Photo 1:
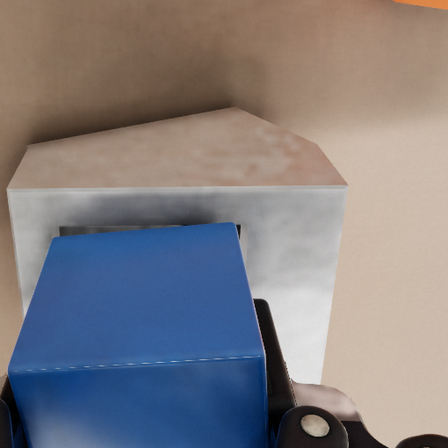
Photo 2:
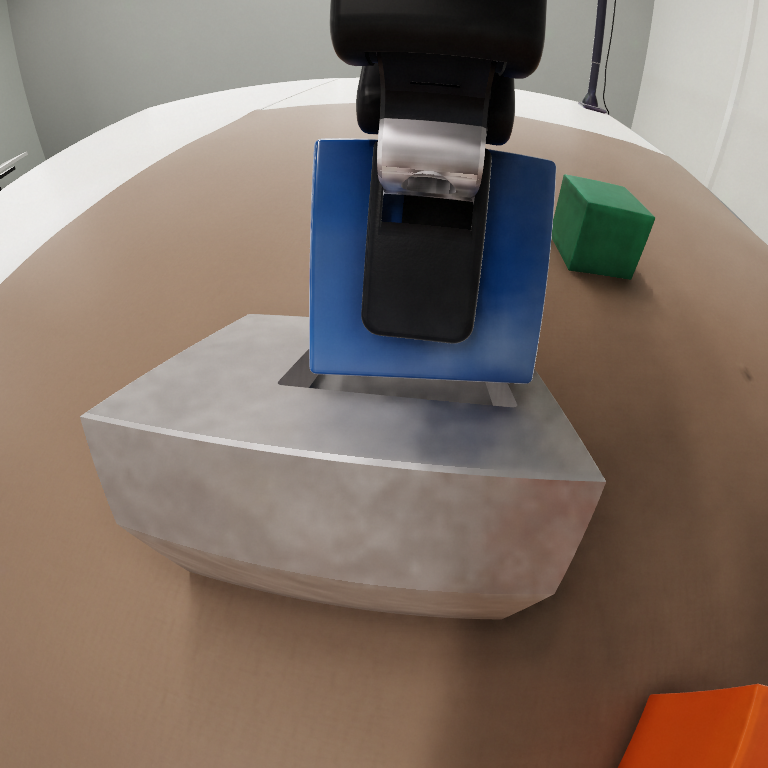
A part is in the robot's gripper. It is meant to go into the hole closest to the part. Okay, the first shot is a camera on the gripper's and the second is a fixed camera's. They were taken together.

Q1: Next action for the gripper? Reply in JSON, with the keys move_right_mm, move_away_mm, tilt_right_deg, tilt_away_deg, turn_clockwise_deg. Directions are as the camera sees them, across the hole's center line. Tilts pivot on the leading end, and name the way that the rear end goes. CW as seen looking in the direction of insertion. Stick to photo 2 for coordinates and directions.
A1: {"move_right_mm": -3.3, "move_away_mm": 0.7, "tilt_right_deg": 1, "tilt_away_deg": -2, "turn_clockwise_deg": 6}

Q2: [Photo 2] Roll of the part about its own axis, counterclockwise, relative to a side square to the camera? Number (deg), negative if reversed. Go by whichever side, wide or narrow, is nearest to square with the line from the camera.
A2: 5
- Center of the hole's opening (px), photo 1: (150, 306)
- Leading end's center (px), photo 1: (152, 302)
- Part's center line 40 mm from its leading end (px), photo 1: (148, 418)
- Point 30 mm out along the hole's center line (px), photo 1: (150, 384)
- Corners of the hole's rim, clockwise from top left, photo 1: (50, 226), (248, 224), (238, 377), (64, 377)
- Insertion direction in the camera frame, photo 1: [0.02, -0.40, 0.92]
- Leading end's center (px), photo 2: (416, 348)
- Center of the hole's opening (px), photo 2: (403, 356)
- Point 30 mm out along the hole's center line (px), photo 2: (411, 245)
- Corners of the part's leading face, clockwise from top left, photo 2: (336, 324), (483, 332), (533, 386), (308, 375)
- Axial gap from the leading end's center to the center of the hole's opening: 2.7 mm
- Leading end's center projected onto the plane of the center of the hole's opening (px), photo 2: (415, 358)
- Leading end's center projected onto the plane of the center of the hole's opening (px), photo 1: (152, 296)
